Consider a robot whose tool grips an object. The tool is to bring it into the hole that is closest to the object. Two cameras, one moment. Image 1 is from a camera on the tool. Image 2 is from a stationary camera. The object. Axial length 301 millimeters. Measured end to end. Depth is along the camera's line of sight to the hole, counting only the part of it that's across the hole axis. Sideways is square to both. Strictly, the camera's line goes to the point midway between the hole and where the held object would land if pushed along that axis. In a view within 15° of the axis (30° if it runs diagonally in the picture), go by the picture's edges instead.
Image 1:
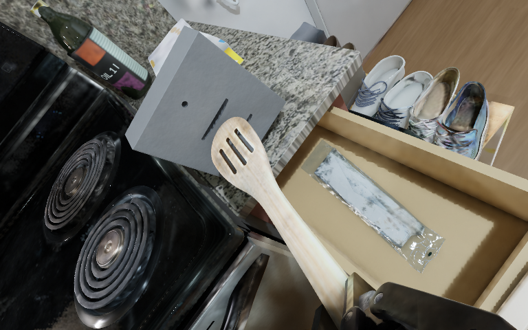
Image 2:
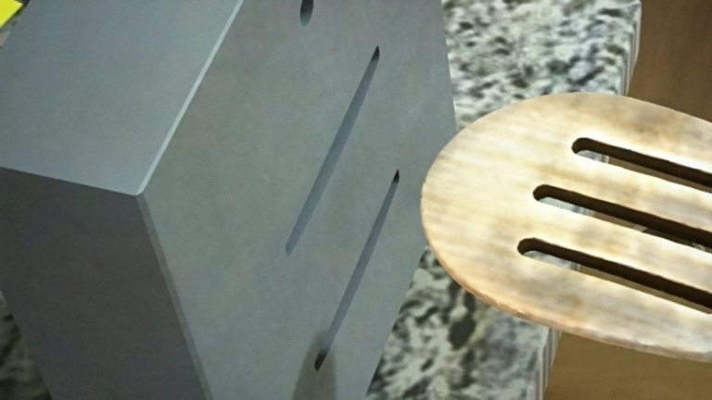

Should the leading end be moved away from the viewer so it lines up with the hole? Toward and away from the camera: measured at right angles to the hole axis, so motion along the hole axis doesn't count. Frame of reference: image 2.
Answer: yes
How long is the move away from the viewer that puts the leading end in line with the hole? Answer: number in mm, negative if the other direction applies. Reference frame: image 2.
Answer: 5.0
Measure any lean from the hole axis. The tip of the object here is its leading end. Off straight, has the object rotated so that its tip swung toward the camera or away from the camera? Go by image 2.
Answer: Away from the camera
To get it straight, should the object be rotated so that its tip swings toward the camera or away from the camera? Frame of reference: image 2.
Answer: Toward the camera
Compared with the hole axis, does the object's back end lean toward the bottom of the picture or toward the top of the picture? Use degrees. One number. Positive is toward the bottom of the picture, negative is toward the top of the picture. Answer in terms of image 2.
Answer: 4
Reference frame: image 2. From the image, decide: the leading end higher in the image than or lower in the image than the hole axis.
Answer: higher
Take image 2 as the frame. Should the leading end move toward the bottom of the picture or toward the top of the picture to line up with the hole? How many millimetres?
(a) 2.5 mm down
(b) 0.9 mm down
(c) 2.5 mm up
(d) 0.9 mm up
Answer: b
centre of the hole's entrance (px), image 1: (215,120)
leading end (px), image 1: (220,128)
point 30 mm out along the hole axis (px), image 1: (227,130)
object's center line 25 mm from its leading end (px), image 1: (228,140)
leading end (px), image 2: (432,166)
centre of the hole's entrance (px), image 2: (335,151)
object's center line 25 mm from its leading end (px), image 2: (544,197)
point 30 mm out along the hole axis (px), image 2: (470,178)
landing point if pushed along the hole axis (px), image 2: (328,146)
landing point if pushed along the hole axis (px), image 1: (211,120)
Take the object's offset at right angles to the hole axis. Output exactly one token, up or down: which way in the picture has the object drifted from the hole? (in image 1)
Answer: down
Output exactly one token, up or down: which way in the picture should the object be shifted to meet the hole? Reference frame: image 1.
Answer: up
